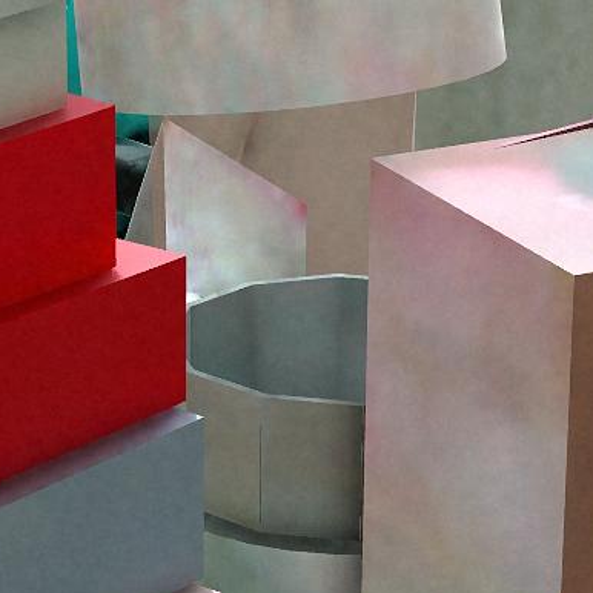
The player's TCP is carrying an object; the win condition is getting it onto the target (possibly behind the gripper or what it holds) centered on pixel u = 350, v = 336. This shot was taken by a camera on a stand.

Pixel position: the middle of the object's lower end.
(294, 76)
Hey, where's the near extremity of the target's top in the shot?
(350, 404)
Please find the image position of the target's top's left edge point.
(160, 333)
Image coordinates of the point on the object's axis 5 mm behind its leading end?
(290, 42)
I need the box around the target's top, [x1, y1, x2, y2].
[161, 274, 536, 404]
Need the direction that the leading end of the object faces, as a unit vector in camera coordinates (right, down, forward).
[0.10, 0.97, 0.21]
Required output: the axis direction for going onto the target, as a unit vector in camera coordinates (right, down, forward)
[-0.02, 0.94, 0.34]
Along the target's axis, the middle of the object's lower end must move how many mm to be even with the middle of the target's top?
34.8 mm
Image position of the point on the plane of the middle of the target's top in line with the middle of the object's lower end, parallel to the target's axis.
(291, 303)
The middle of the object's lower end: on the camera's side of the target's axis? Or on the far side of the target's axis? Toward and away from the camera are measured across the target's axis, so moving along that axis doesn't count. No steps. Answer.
far side
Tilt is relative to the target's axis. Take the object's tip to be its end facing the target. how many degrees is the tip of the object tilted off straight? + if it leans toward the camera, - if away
+7.9°
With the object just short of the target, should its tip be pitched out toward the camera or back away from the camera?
Back away from the camera
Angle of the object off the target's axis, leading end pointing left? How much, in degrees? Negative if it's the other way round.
-6.6
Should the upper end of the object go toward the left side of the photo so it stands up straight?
No
